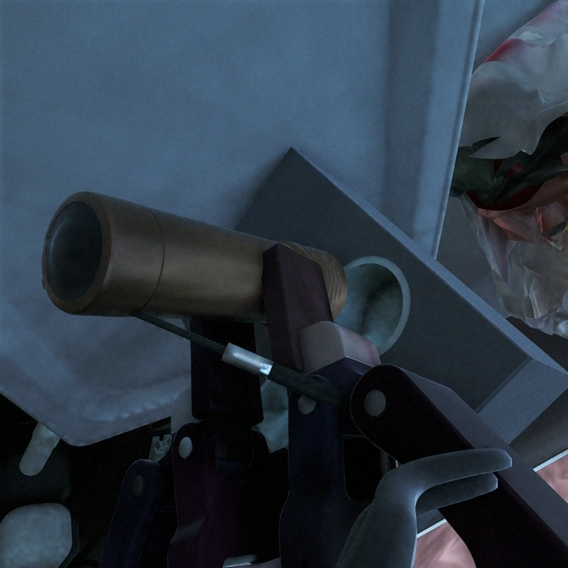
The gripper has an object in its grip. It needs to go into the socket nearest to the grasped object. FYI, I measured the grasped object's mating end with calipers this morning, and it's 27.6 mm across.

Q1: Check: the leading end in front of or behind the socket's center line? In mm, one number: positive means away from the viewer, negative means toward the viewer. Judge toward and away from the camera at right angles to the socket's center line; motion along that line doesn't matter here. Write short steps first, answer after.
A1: Leading end at (313, 289), socket at (361, 307)
Gap along the axis ≈ 8.8 mm
Pushed straight in, it lands at (329, 295)
Its miss has a component of 34.5 px away from the viewer
Scale that way ≈ 2.2 px/mm
Offset = 34.5 / 2.2 = 15.7 mm
Answer: 15.7
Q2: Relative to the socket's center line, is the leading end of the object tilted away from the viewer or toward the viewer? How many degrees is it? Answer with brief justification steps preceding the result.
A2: Leading end at (313, 289)
50 mm back along its center line: (213, 273)
If it were straight, that would be at (199, 242)
The difference has a component of 20.7 px toward the viewer
At about 2.03 px/mm, that's 20.7 / 2.03 = 10.2 mm
Its rear end leans asin(10.2 / 50) = 12° that way, so its leading end points away from the viewer
Answer: 12° away
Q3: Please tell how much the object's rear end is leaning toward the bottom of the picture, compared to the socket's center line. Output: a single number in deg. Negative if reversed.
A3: 7
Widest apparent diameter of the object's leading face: 79 px
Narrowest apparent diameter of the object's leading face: 66 px
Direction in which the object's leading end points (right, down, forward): [0.58, 0.09, 0.81]
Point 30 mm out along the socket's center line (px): (303, 283)
